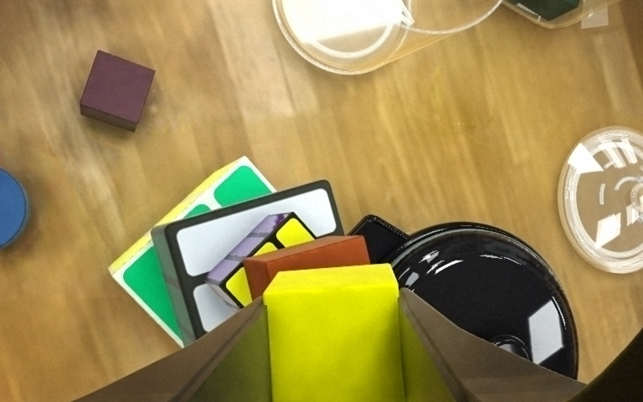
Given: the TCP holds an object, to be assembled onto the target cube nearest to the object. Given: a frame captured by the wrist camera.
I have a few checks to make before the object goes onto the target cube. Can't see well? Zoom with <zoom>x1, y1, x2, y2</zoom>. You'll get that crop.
<zoom>180, 92, 490, 402</zoom>
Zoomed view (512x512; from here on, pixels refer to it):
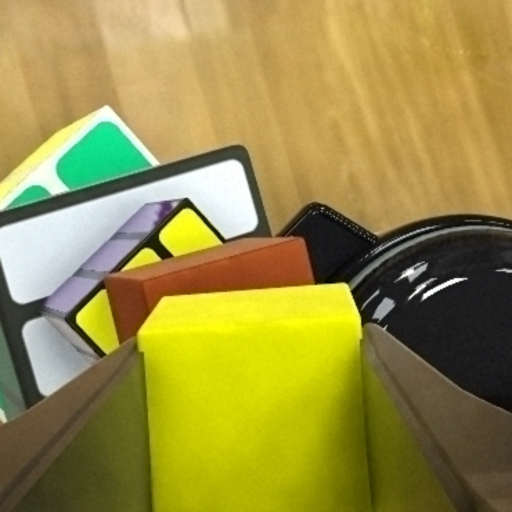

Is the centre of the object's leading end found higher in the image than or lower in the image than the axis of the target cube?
lower

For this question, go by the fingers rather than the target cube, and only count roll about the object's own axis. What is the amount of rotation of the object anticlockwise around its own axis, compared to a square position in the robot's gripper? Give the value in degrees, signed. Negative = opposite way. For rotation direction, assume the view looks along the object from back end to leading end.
+1

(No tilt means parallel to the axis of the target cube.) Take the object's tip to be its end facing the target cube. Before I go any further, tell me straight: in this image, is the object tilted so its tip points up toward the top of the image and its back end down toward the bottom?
Yes

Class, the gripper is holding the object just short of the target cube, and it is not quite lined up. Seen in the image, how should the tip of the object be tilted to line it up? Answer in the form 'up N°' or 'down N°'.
down 12°

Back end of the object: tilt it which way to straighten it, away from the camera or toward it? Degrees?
Away from the camera, 19°

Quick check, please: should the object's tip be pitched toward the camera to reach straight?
Yes

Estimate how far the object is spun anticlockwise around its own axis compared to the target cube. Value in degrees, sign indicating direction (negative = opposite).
-9

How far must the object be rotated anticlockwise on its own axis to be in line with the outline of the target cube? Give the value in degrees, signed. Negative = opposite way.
+9
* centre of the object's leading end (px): (261,381)
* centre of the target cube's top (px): (246,344)
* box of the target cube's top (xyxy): [139, 234, 346, 459]
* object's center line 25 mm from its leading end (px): (256,432)
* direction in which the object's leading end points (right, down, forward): [0.05, -0.05, 1.00]
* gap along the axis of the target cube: 7.2 mm
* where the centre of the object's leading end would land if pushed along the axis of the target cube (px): (243,375)
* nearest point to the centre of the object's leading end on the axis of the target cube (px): (263,349)
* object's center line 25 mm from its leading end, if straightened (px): (337,407)
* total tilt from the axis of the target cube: 22 deg
